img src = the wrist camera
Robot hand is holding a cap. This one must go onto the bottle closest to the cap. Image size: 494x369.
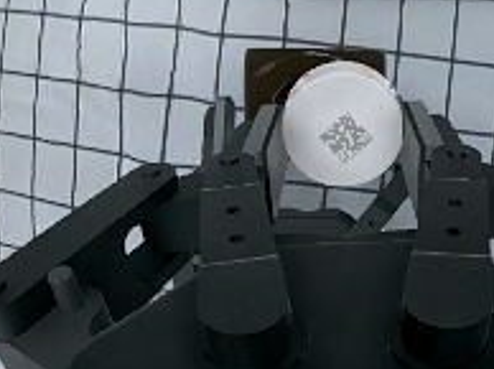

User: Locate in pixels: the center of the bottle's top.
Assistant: (311, 117)

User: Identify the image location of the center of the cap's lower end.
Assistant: (342, 119)

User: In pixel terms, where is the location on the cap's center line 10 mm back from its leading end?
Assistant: (342, 129)

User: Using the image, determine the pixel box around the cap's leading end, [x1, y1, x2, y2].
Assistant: [284, 61, 401, 172]

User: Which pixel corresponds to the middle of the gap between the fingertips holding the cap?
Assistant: (343, 138)

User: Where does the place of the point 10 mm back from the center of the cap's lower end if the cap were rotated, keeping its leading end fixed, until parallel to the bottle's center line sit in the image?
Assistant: (343, 121)

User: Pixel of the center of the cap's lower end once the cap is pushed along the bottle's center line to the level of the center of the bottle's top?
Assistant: (342, 116)

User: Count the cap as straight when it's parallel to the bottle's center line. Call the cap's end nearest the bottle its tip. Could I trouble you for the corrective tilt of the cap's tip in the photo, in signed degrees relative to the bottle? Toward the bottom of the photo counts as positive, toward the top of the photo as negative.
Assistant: +13°

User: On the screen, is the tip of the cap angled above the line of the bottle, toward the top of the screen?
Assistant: Yes

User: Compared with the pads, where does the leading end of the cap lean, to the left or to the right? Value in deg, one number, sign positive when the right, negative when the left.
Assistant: 0

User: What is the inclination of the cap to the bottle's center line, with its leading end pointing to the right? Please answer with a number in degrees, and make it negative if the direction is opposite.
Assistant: +2

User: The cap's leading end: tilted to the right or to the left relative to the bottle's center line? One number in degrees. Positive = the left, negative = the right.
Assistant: -2
